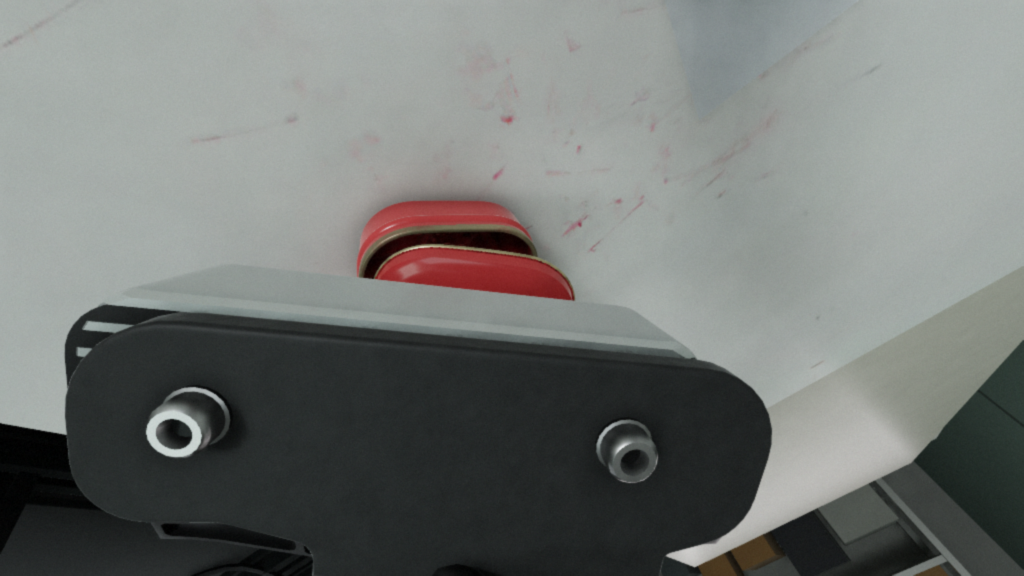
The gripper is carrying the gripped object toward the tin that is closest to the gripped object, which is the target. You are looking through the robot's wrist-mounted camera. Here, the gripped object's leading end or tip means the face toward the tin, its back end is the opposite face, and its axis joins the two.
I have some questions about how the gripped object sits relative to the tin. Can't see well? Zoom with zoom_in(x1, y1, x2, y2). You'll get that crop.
zoom_in(250, 120, 640, 510)
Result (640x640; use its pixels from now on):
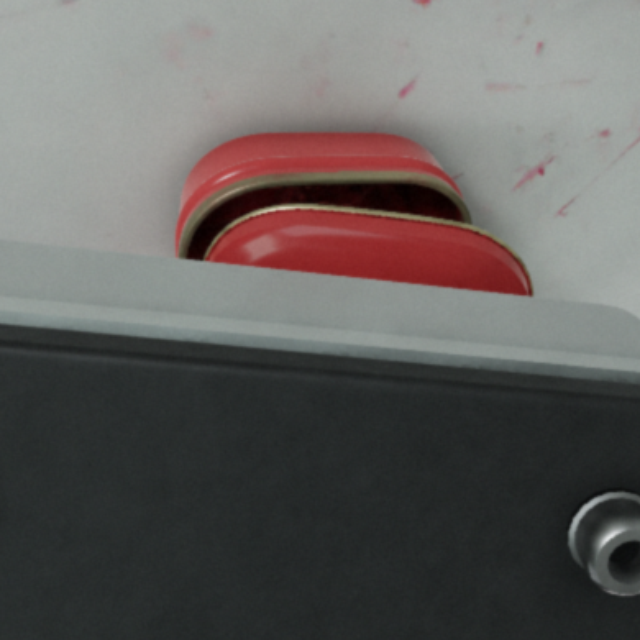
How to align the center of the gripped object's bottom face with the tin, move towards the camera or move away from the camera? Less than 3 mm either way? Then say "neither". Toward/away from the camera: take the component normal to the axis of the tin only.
neither
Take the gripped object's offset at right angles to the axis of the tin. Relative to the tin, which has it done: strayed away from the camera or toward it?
away
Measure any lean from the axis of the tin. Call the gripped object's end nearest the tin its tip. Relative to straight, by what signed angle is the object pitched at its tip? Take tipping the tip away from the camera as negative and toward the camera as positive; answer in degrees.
-6°
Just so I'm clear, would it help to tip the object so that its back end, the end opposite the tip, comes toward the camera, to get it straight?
No
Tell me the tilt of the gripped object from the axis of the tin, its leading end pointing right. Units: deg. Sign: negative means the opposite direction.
15
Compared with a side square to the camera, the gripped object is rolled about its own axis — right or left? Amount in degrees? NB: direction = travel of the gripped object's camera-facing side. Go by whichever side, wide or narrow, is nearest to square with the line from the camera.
right, 2°
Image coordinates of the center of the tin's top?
(325, 354)
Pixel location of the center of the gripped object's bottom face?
(356, 399)
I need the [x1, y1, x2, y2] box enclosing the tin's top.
[178, 177, 473, 478]
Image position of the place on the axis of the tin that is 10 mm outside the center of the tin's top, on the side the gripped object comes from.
(331, 379)
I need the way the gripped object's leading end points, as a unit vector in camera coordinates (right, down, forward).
[-0.03, -0.63, 0.78]
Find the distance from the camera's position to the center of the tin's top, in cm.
21.7 cm
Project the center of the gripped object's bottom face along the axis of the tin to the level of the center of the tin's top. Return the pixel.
(343, 352)
